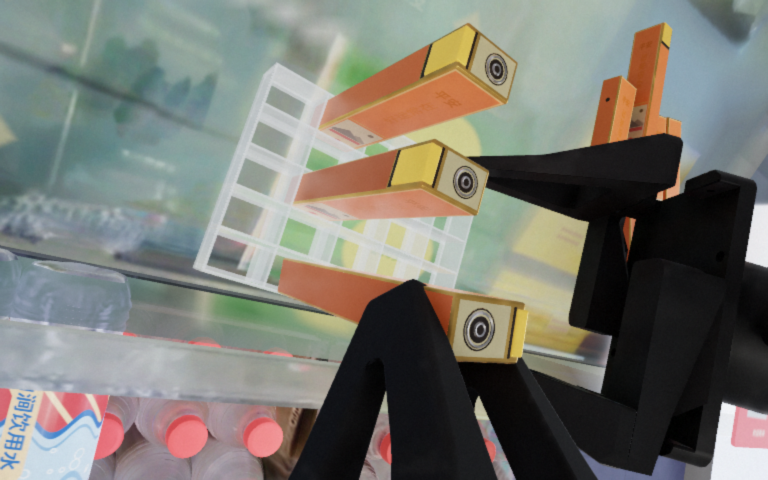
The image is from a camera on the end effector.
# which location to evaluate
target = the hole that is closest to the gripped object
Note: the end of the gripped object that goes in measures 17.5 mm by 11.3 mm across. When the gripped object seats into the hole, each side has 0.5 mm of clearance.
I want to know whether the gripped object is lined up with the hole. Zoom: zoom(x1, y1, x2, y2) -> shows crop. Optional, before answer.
zoom(230, 180, 420, 370)
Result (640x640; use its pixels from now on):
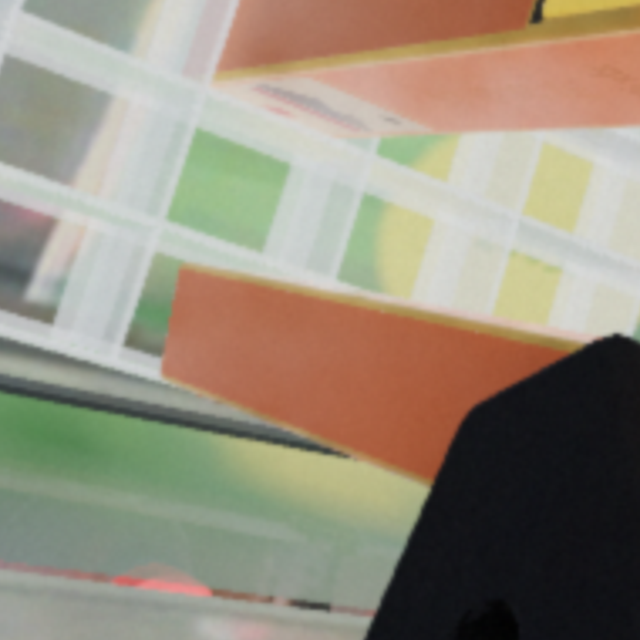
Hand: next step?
Twist the gripped object 9 degrees clockwise, as seen from its rear end. Then guide it straight in.
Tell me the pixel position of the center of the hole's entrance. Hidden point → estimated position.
(226, 321)
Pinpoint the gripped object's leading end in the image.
(253, 331)
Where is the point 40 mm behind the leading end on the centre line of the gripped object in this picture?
(465, 391)
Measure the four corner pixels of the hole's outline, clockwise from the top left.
(162, 229), (326, 286), (287, 409), (118, 360)
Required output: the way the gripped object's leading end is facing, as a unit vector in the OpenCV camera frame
[-0.53, -0.04, 0.84]
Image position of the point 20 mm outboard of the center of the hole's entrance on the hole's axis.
(313, 341)
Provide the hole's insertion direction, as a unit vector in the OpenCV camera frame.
[-0.54, -0.02, 0.84]
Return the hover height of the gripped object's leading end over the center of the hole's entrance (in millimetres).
7 mm
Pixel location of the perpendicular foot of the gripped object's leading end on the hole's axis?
(253, 327)
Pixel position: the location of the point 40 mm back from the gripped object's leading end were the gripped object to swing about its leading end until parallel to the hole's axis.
(469, 382)
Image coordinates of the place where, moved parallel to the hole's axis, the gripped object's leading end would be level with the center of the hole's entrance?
(227, 325)
